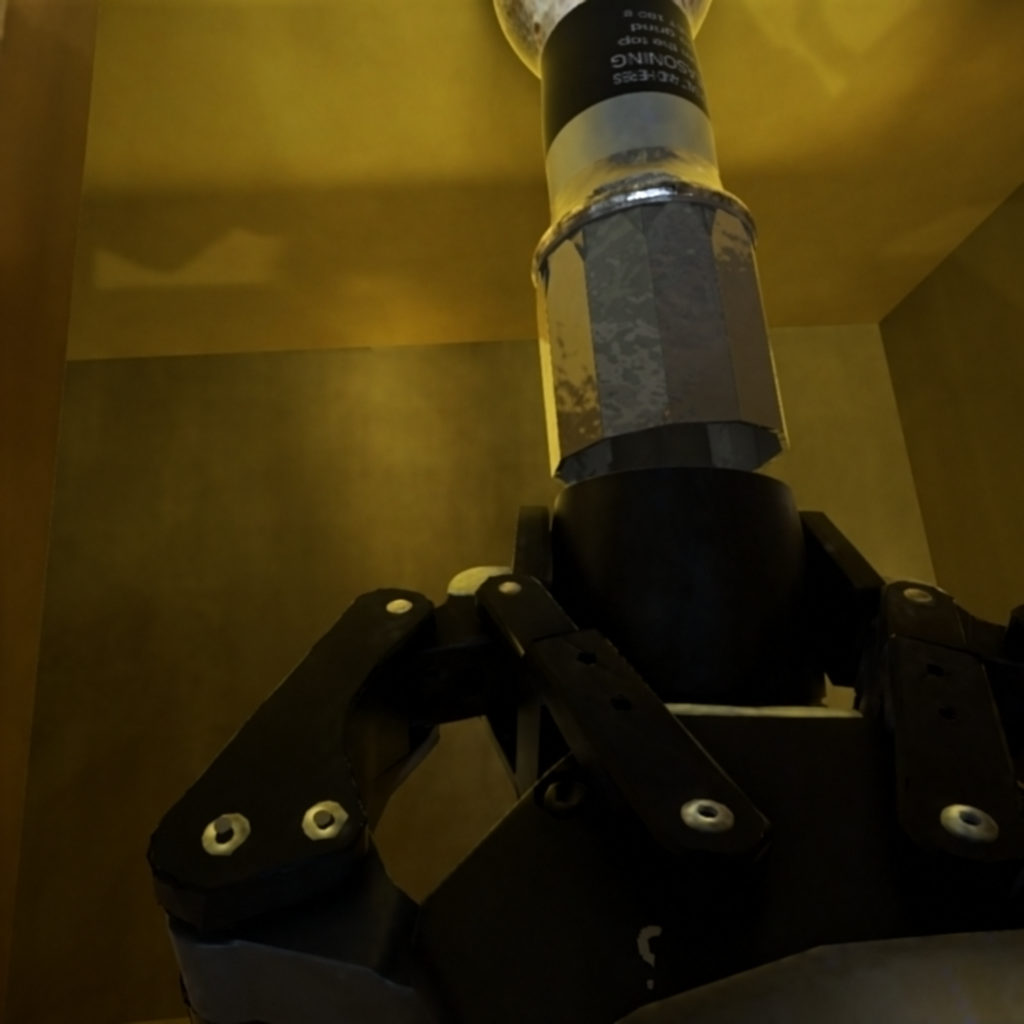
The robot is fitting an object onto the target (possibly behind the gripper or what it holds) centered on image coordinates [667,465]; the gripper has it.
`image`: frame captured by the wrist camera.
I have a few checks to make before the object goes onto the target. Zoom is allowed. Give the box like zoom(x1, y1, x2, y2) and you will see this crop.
zoom(440, 290, 900, 750)
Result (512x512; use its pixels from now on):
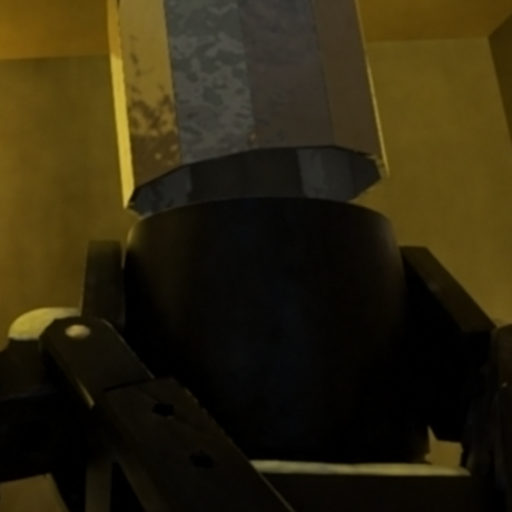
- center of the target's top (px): [253, 195]
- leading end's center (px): [256, 232]
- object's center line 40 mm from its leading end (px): [262, 438]
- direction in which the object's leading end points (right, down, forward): [0.02, -0.97, 0.23]
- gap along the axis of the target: 6 mm
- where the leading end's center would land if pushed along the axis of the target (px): [252, 204]
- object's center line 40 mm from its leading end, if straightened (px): [284, 437]
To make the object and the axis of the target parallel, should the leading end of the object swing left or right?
left
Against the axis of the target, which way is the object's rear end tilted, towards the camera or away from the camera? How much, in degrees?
away, 0.2°
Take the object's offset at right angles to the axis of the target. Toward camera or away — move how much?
6 mm toward the camera.
